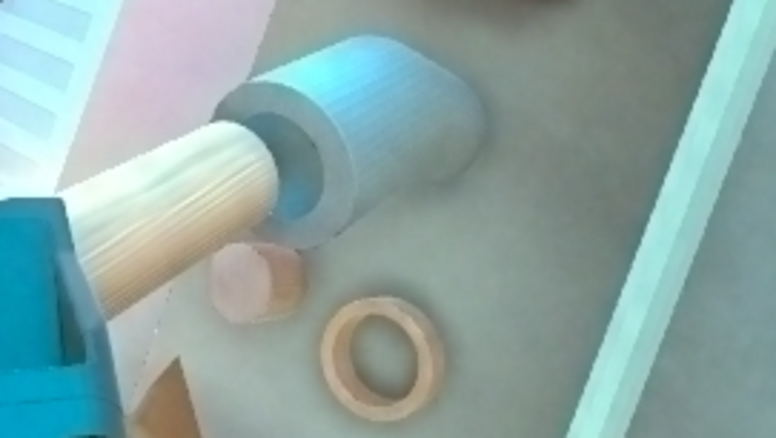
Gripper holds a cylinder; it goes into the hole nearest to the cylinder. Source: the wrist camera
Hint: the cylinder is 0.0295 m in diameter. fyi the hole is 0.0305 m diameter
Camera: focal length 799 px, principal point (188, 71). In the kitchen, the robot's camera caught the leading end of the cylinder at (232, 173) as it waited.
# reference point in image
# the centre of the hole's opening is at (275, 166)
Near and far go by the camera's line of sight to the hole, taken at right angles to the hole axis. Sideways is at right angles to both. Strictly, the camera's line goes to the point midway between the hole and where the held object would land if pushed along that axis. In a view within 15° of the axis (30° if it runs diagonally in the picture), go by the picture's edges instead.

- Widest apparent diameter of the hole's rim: 113 px
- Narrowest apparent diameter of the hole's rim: 85 px
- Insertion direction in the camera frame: [0.64, -0.24, 0.73]
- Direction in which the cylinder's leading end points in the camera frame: [0.61, -0.22, 0.76]
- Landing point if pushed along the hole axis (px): (247, 165)
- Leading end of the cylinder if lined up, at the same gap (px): (261, 174)
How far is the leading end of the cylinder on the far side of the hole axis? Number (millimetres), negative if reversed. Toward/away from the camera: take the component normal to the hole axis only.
9
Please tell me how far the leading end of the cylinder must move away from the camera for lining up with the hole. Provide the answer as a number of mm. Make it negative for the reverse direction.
-9
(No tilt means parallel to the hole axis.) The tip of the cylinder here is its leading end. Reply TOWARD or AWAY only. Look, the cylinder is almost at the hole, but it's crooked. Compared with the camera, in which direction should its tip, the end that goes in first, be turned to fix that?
TOWARD
